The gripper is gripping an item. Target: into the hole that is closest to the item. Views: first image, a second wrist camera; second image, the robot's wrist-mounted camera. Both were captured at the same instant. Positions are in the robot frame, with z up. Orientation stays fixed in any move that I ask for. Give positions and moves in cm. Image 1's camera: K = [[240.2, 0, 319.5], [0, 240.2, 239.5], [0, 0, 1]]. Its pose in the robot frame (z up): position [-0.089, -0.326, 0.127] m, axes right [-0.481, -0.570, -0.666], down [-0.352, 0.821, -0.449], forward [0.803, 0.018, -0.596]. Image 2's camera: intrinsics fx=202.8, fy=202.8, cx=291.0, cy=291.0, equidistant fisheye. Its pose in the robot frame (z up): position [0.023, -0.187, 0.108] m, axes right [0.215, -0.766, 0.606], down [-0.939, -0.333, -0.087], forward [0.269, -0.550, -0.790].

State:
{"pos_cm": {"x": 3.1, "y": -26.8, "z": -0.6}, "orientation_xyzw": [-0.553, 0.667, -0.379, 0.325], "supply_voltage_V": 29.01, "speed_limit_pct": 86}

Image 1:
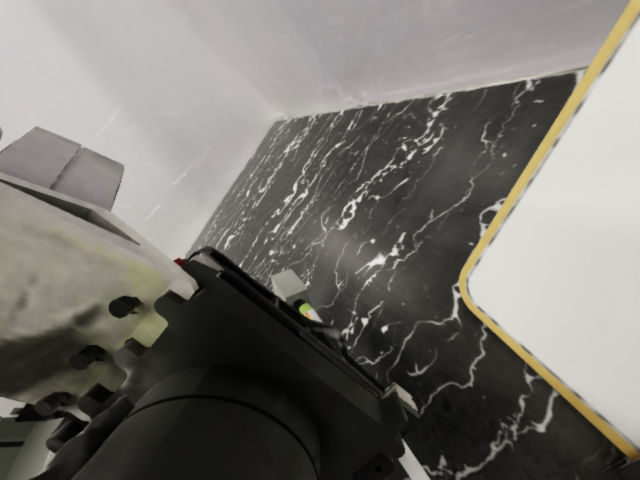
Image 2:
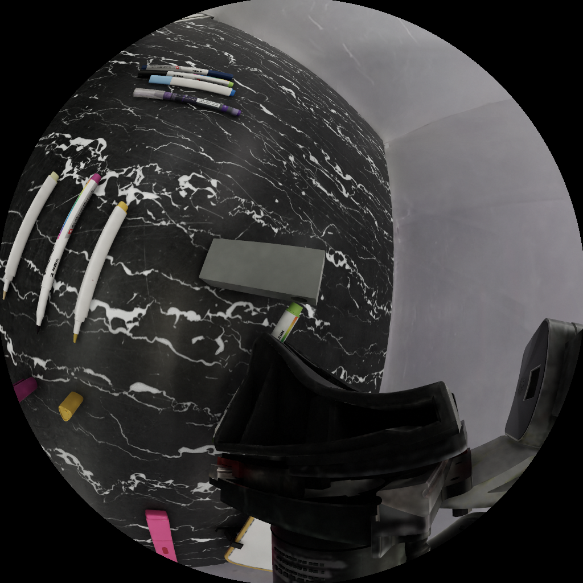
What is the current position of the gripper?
{"x": 3.1, "y": -26.8, "z": -0.6}

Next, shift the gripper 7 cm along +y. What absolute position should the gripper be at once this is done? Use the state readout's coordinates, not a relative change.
{"x": 3.1, "y": -19.8, "z": -0.6}
